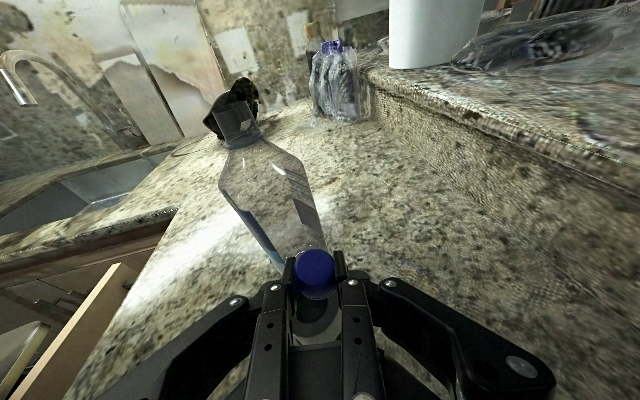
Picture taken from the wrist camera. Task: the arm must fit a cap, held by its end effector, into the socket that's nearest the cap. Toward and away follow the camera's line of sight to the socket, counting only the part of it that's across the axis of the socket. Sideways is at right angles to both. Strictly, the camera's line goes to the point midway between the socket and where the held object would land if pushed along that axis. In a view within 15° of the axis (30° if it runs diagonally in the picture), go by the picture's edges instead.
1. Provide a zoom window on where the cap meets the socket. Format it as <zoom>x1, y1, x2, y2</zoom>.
<zoom>280, 260, 400, 380</zoom>
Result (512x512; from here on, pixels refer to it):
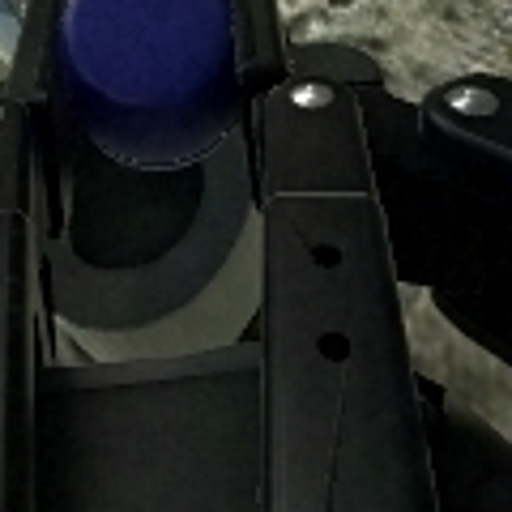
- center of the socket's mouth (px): (126, 180)
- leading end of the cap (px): (159, 81)
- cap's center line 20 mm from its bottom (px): (155, 28)
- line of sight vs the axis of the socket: 26.1 degrees
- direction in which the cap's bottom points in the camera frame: [0.03, 0.71, 0.71]
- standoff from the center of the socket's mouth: 3.6 cm
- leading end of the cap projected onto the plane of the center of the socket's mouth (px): (198, 168)
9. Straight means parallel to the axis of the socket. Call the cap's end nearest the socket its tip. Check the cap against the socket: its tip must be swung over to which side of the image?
Right
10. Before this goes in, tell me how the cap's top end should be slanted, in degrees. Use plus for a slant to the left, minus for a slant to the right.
+6.9°
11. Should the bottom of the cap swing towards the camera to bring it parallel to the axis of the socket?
yes
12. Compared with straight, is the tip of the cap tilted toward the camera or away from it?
The tip is tilted 8.9° away from the camera.
